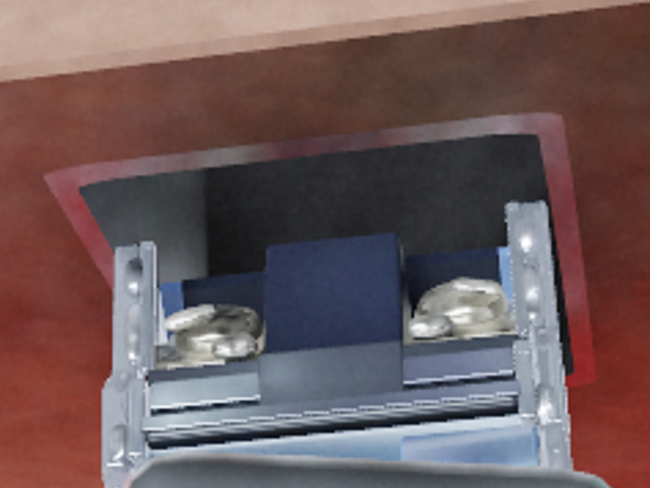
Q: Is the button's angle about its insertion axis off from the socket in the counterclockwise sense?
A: No.
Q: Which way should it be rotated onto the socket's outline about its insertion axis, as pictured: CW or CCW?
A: CCW
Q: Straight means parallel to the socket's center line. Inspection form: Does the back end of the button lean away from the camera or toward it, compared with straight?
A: The back end leans 4° toward the camera.
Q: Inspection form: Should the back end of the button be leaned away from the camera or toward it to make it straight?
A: The back end should be leaned 4° away from the camera.
